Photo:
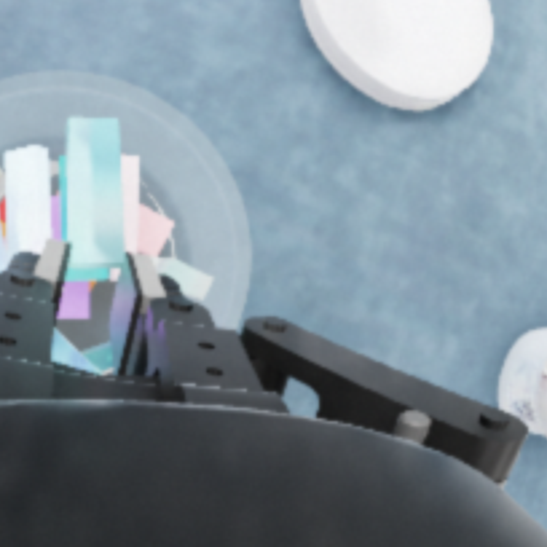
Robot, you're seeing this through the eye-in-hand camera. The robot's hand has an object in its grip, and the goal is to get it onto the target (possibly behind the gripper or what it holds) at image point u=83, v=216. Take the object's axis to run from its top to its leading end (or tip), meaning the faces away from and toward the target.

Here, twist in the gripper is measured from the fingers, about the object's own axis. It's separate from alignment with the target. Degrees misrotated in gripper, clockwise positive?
-11°

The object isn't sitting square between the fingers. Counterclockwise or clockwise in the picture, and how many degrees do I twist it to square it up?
Clockwise, 11°

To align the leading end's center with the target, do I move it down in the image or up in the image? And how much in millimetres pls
2.1 mm down

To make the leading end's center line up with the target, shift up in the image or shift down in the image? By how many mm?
2.1 mm down

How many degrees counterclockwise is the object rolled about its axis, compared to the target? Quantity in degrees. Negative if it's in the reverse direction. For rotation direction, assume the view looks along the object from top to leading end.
-2

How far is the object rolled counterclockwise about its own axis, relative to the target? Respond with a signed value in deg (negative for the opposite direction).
-2

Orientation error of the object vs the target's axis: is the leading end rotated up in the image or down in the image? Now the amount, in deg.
Can't tell exactly from this view: probably between 1° down and 30° down. I'd look again from closer, or from another side.

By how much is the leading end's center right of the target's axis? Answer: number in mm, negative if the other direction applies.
1.0

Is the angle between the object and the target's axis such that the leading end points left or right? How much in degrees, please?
Can't tell exactly from this view: somewhere between 12° left and 16° right. I'd look again from closer, or from another side.
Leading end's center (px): (92, 195)
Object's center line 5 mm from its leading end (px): (94, 190)
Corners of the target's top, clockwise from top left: (58, 154), (102, 153), (109, 279), (62, 281)
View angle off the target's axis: 8°

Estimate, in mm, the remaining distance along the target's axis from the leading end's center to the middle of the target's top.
Unclear from nearly end-on: about 13 to 35 mm. A look from the side would help.
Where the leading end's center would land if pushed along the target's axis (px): (86, 210)
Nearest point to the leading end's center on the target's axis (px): (89, 202)
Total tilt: 8°
